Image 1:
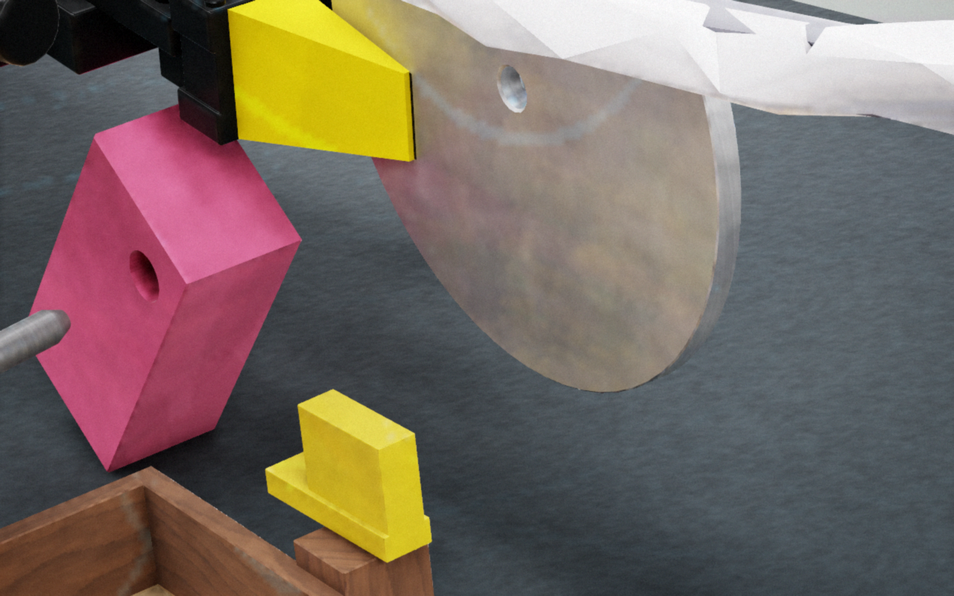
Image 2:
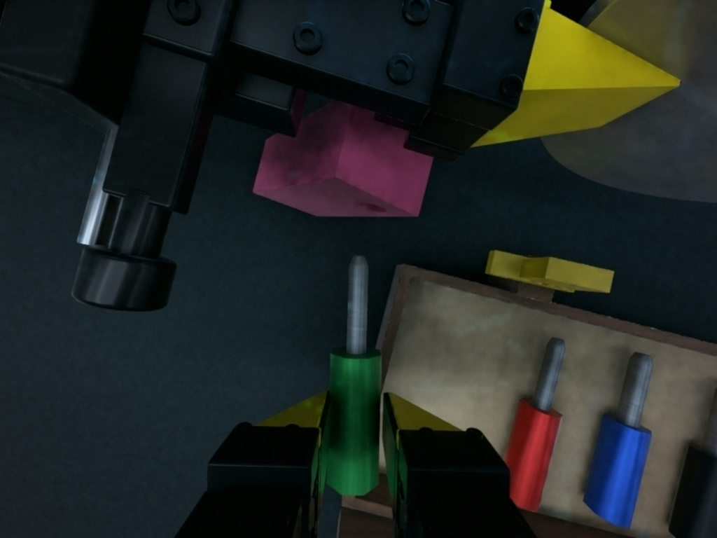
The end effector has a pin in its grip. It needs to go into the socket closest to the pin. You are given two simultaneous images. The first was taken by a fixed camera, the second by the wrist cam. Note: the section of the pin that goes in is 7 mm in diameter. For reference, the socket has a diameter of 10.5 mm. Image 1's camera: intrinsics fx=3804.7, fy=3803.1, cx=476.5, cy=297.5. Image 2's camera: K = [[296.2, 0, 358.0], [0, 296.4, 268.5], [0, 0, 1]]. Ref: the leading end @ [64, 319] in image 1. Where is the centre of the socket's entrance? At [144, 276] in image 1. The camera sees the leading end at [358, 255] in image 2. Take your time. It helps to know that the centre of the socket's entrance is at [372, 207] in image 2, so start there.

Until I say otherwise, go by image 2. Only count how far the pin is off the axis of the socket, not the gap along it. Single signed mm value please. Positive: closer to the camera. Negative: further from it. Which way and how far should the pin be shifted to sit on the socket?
3

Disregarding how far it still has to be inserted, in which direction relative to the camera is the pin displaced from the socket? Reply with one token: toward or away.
away

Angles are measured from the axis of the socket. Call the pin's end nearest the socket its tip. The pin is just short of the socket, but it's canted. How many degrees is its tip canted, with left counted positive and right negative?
+13°

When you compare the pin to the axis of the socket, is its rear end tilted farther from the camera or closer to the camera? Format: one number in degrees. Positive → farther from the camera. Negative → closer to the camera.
-1

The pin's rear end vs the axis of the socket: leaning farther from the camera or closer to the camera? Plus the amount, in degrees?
Closer, 1°

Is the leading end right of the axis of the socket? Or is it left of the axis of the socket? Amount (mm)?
0 mm
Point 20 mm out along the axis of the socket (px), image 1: [53, 311]
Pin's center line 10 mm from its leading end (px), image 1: [24, 339]
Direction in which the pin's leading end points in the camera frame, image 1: [0.66, -0.37, 0.66]
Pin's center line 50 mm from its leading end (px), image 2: [355, 393]
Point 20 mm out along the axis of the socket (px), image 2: [358, 261]
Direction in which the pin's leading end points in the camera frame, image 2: [0.03, -1.00, 0.03]
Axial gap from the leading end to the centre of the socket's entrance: 18 mm
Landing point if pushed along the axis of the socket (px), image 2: [370, 208]
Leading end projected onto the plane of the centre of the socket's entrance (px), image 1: [144, 288]

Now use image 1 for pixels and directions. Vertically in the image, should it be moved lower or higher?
Higher

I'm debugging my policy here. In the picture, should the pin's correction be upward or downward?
Upward
